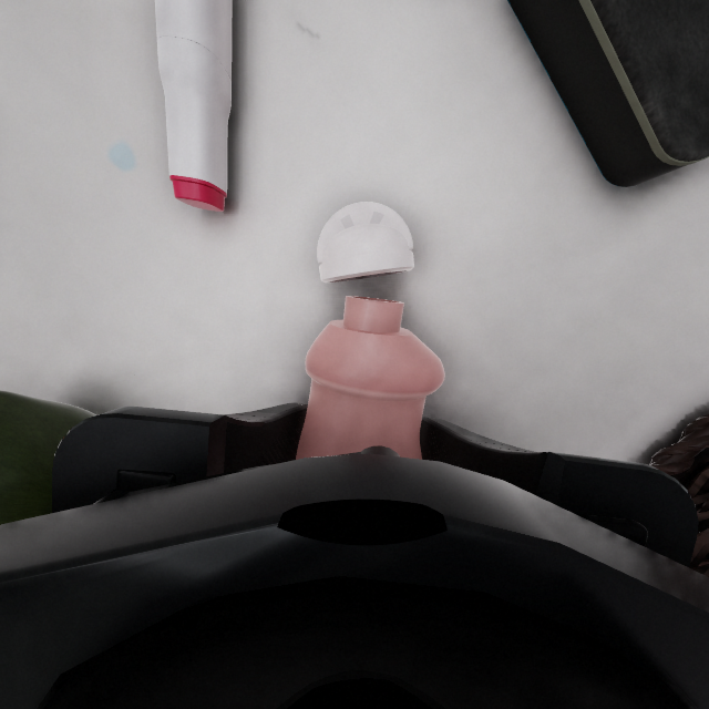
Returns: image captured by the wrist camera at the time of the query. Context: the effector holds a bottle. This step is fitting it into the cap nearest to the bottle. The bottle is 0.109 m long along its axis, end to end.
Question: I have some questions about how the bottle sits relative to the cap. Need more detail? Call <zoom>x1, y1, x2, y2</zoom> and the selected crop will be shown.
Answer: <zoom>210, 220, 490, 500</zoom>
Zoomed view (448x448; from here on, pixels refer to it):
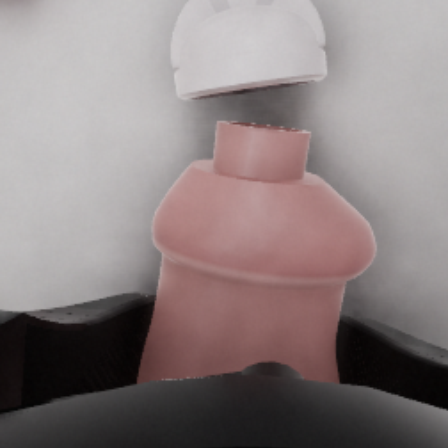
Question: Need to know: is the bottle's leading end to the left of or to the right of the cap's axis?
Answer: Right
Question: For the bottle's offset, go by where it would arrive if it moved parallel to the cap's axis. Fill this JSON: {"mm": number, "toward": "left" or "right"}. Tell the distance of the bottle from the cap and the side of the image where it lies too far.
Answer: {"mm": 1.6, "toward": "right"}
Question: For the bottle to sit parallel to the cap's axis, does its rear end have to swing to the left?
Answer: No
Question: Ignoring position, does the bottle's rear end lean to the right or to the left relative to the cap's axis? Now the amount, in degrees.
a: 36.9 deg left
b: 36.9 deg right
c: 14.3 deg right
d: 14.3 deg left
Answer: d
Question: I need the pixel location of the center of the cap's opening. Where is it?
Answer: [251, 90]
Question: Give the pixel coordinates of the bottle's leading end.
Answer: [263, 126]
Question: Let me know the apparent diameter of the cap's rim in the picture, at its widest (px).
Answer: 127
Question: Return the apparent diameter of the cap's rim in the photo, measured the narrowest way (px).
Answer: 5
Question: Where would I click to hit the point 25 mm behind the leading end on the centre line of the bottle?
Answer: [248, 242]
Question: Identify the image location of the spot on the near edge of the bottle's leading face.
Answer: [264, 129]
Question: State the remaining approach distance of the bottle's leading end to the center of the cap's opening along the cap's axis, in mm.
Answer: 7.2 mm
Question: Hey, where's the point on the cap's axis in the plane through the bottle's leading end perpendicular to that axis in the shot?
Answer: [255, 128]
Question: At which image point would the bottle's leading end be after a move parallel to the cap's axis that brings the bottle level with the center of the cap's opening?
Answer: [259, 89]
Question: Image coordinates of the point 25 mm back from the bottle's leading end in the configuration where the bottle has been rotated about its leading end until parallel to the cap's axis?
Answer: [276, 242]
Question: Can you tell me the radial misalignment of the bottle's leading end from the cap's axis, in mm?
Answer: 2.2
